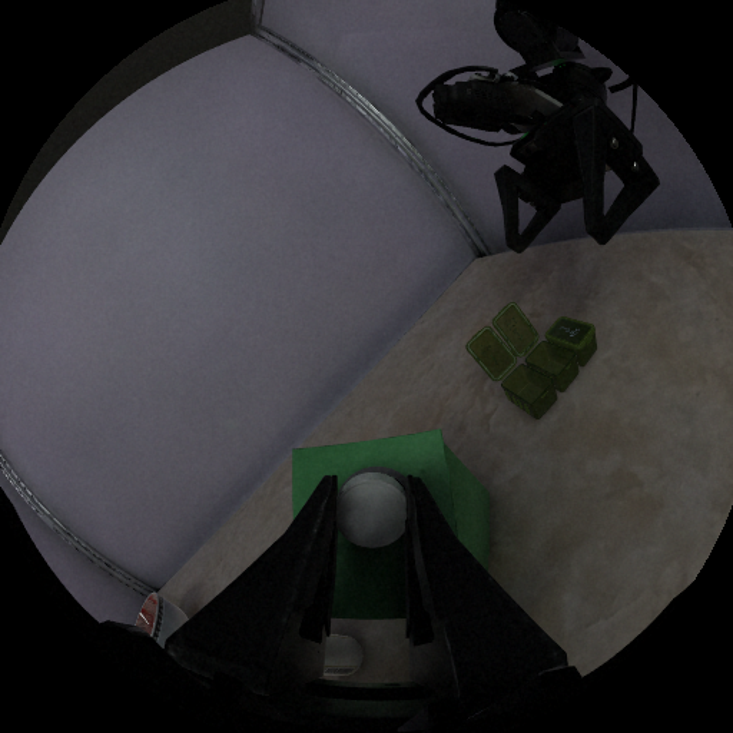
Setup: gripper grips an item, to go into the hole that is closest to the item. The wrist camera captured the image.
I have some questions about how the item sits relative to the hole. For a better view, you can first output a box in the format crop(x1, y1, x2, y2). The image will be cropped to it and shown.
crop(280, 420, 430, 570)
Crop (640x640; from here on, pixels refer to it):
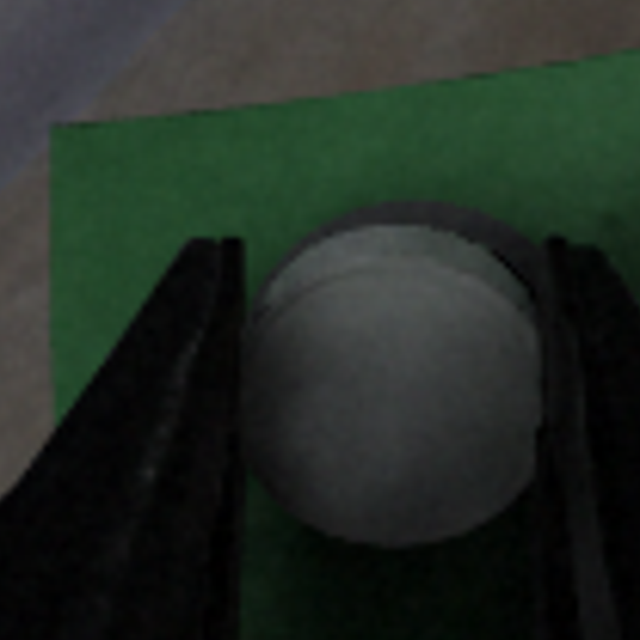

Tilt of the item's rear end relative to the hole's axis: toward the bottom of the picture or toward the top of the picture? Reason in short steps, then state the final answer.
Leading end at (395, 364)
10 mm back along its center line: (394, 399)
If it were straight, that would be at (373, 362)
The difference has a component of 36.8 px toward the bottom of the picture
At about 10.87 px/mm, that's 36.8 / 10.87 = 3.4 mm
Its rear end leans asin(3.4 / 10) = 20° that way, so its leading end points toward the top of the picture
Answer: Down

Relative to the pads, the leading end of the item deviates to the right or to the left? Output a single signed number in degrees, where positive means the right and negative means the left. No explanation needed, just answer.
0

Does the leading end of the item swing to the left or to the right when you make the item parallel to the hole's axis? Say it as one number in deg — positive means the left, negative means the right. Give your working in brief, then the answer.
Leading end at (395, 364)
10 mm back along its center line: (394, 399)
If it were straight, that would be at (373, 362)
The difference has a component of 19.6 px to the right
At about 11.25 px/mm, that's 19.6 / 11.25 = 1.7 mm
Its rear end leans asin(1.7 / 10) = 10° that way, so its leading end points to the left
Answer: -10

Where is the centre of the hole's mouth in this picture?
(408, 369)

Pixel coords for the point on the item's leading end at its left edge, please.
(246, 371)

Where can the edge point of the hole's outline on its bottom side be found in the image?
(409, 511)

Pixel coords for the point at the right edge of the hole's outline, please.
(559, 364)

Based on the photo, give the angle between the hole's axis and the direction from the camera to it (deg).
11°

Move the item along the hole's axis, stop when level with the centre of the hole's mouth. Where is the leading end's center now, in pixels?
(410, 365)
